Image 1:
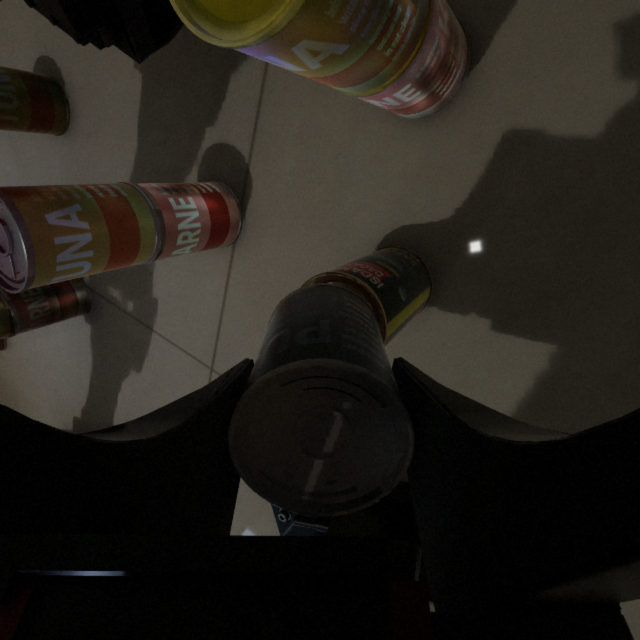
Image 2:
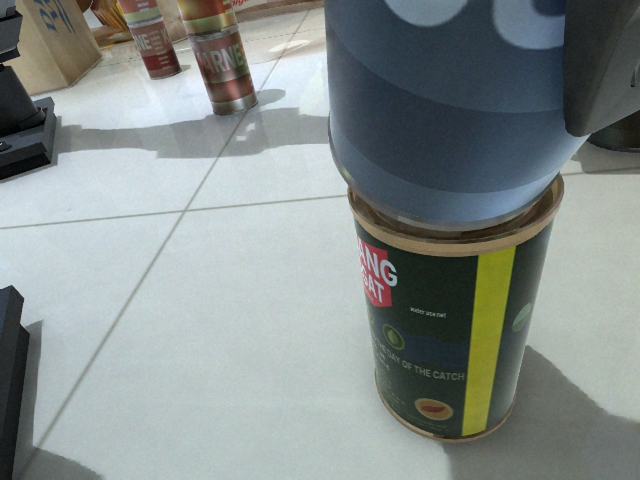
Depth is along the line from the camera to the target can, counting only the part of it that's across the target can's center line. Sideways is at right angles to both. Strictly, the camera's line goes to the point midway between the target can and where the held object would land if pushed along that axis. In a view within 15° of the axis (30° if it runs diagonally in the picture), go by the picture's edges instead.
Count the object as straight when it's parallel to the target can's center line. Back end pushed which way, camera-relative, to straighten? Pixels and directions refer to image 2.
Away from the camera.
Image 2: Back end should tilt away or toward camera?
away
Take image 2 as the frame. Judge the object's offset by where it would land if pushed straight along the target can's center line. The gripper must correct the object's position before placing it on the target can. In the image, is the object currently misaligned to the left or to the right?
To the left
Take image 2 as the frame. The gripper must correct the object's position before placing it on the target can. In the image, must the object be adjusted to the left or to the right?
To the right
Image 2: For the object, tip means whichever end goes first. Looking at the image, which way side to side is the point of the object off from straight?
Left
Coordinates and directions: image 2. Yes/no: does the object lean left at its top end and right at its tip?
no
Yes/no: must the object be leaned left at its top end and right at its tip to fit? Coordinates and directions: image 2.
yes
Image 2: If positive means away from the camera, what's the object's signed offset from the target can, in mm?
-1 mm
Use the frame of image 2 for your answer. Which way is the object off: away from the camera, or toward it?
toward
